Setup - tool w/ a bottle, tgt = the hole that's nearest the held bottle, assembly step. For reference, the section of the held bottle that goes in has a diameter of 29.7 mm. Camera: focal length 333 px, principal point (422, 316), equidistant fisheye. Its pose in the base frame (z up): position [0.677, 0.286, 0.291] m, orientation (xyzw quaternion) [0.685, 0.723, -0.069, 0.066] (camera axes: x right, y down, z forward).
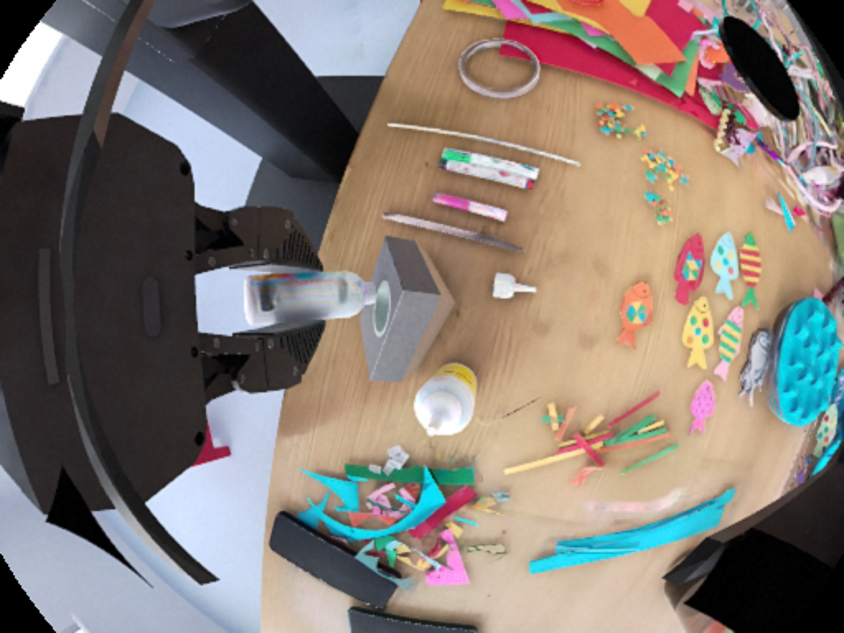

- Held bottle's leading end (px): (371, 292)

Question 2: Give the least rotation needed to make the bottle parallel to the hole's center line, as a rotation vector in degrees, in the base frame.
[10, -6, -8]

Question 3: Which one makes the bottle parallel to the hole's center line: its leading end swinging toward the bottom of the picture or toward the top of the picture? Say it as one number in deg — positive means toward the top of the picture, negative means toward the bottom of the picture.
-9

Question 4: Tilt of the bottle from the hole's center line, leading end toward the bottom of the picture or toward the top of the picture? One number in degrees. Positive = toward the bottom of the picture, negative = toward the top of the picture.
-9

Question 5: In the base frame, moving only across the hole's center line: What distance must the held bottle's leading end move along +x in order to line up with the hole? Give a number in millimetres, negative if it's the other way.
+11

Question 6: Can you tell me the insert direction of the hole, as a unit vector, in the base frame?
[0.04, 0.82, -0.57]
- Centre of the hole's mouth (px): (381, 308)

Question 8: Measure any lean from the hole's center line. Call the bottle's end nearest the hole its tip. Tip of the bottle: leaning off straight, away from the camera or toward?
Away

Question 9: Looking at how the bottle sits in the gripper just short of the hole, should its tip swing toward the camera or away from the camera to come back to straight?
Its tip should swing 11° toward the camera.
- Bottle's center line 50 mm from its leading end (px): (301, 296)

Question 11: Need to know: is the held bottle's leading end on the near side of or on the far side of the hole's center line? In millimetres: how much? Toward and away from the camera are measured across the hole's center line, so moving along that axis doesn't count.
Hard to tell from this view: probably between 2 mm to the near side and 15 mm to the far side. A closer look or another angle would help.

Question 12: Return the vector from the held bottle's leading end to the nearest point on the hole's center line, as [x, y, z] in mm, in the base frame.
[10.5, 5.0, 8.0]
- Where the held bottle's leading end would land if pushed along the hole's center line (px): (378, 293)
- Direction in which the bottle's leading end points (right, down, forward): [0.83, -0.08, 0.56]
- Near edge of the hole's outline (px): (388, 310)
